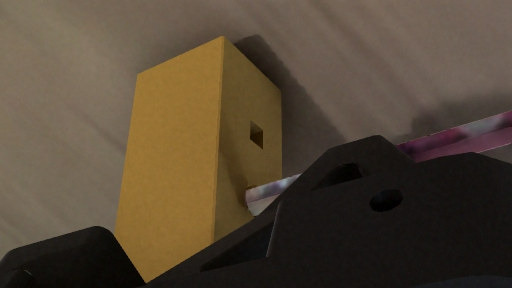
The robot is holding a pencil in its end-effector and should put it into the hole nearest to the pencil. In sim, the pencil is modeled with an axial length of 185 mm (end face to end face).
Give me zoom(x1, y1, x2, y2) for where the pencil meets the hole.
zoom(200, 160, 300, 260)
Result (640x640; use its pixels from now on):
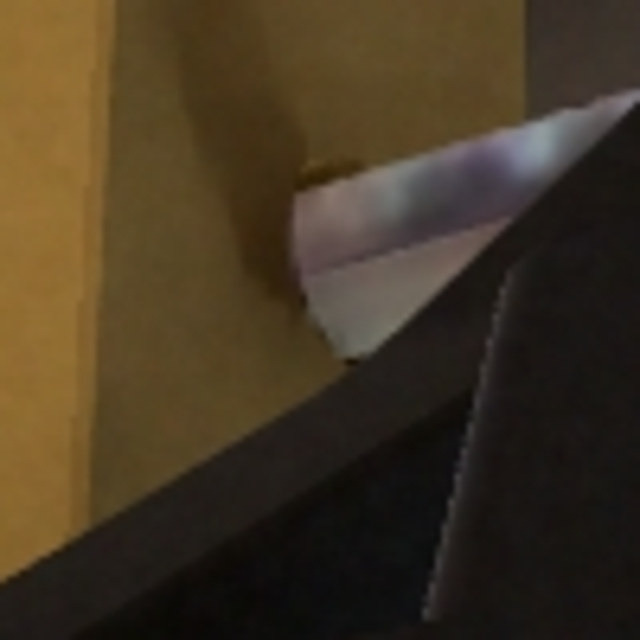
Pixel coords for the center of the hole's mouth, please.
[356, 265]
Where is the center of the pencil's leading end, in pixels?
[320, 275]
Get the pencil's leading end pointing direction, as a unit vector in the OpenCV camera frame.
[-0.90, 0.29, 0.32]
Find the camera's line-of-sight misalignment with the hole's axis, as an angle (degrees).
60°
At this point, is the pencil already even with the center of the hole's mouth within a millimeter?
Yes
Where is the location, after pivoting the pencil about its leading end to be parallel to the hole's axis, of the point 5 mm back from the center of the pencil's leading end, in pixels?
[426, 245]
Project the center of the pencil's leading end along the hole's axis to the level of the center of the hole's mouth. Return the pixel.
[299, 281]
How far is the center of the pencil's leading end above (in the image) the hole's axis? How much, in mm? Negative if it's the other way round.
0.0
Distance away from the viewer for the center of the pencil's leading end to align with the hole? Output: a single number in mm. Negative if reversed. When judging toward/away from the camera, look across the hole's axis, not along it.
4.7
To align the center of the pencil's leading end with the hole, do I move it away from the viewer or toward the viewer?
Away
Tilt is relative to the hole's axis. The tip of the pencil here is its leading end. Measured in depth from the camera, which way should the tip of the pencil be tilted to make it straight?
Away from the camera
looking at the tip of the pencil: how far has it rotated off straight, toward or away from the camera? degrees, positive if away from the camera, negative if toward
-9°
